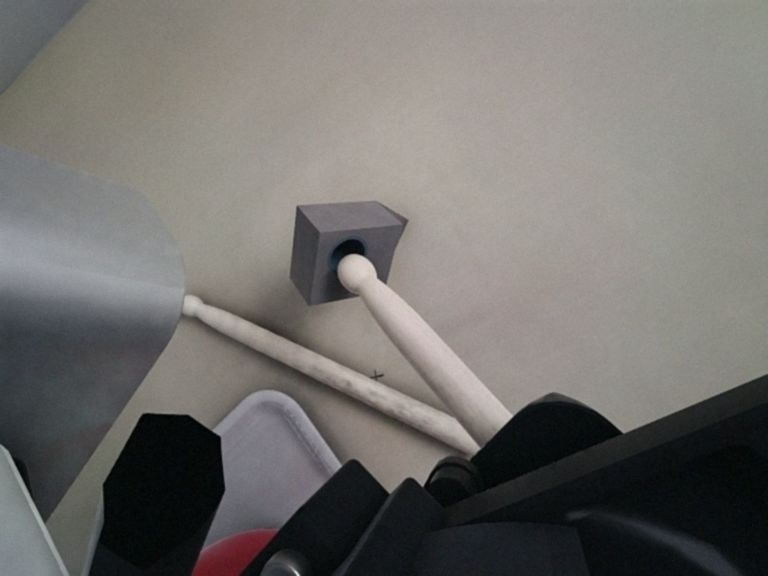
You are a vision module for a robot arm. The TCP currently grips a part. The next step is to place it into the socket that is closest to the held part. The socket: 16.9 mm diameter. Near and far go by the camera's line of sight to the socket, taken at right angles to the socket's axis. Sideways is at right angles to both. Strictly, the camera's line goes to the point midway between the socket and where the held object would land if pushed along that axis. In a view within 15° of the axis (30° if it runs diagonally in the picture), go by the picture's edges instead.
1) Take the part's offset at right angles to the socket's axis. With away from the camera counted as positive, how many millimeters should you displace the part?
2.0 mm
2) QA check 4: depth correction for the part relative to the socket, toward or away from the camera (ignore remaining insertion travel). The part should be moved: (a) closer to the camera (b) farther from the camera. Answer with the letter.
b
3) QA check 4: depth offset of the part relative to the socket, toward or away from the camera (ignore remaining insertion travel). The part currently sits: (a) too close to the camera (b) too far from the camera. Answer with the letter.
a
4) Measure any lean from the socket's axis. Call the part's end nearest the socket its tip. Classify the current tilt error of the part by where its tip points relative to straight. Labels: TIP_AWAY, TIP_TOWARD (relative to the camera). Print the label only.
TIP_TOWARD
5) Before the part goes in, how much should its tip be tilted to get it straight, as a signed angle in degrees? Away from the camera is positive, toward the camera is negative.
+7°
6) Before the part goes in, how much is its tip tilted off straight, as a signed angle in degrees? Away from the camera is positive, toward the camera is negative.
-7°
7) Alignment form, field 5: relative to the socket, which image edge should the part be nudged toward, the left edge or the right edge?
Right edge
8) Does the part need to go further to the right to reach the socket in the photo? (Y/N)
Y
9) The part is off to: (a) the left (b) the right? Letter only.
a
